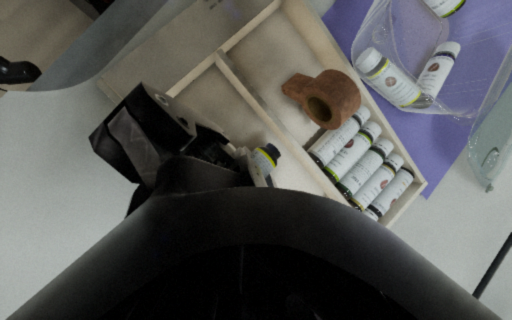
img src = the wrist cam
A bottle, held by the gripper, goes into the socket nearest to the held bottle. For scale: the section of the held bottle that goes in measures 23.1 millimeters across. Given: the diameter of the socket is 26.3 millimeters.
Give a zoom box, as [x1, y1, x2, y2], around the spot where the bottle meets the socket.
[240, 80, 350, 190]
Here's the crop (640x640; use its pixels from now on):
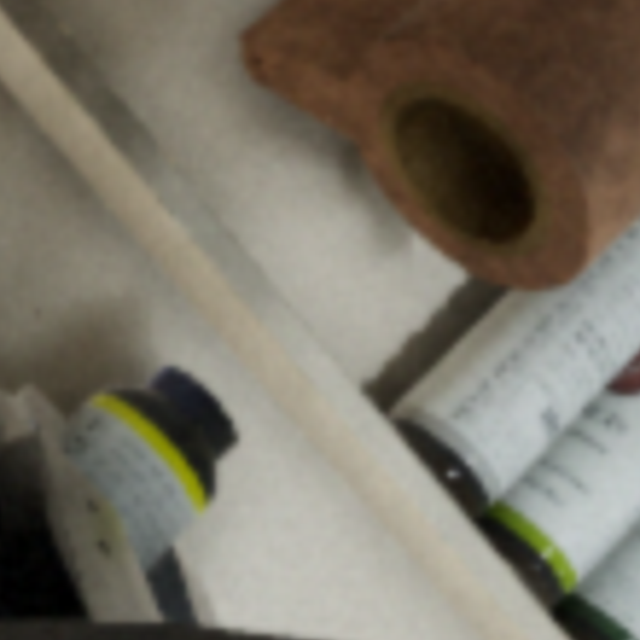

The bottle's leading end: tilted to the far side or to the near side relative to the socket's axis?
Far side

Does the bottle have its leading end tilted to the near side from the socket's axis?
No

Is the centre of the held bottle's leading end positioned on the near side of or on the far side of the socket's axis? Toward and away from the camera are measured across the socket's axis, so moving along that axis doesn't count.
Far side

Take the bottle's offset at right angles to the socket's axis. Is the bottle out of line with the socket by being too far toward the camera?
No
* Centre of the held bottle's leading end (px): (198, 406)
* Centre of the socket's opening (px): (460, 172)
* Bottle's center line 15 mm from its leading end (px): (129, 472)
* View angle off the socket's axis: 59.5°
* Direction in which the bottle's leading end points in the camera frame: [0.71, -0.67, 0.22]
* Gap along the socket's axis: 51.1 mm
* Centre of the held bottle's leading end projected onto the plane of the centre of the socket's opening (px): (435, 193)
